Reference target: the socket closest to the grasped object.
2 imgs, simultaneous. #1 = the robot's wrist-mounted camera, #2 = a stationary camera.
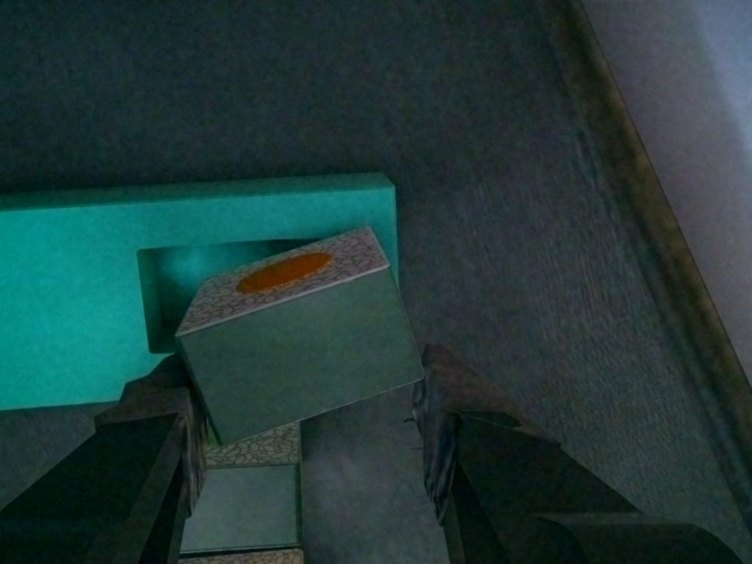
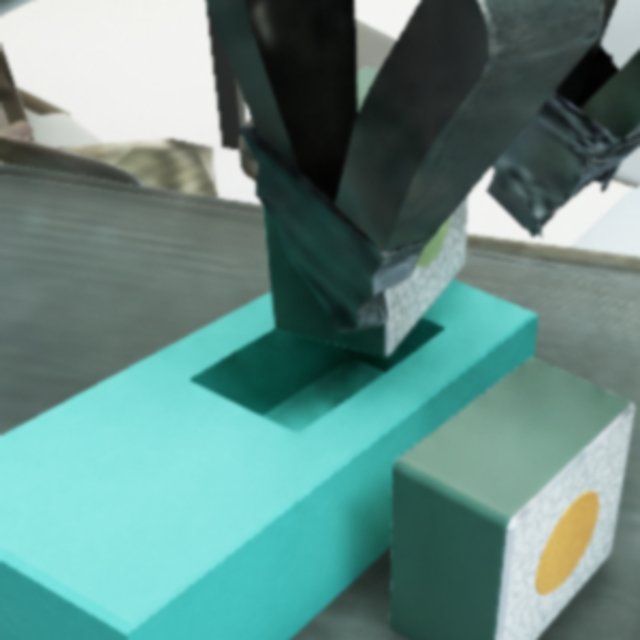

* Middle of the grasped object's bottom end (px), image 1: (301, 296)
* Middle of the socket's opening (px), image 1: (235, 296)
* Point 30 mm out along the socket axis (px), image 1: (222, 341)
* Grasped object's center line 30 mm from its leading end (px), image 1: (304, 343)
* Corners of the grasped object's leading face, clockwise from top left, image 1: (200, 278), (369, 223), (397, 314), (235, 367)
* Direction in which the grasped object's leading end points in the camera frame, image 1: [-0.11, -0.25, 0.96]
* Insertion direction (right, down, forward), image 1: [-0.10, -0.25, 0.96]
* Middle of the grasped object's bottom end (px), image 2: (377, 295)
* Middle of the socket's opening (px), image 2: (326, 352)
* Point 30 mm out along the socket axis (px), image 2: (317, 201)
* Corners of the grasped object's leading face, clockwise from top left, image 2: (273, 331), (368, 241), (466, 265), (387, 360)
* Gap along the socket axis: 5 mm
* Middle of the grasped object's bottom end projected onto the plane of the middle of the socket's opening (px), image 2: (377, 318)
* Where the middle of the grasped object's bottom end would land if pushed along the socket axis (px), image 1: (301, 290)
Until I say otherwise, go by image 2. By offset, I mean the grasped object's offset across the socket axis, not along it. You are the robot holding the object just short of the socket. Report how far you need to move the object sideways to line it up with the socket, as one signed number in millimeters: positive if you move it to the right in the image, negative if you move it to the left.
-9 mm
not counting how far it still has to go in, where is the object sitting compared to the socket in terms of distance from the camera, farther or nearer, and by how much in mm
farther, 11 mm
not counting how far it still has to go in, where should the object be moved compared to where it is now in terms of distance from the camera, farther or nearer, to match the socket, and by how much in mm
nearer, 11 mm
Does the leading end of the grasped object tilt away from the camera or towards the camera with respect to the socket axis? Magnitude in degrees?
0 deg
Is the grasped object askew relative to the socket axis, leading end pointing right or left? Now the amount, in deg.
Left, 1 deg
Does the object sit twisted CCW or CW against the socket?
It sits twisted 15° CCW.
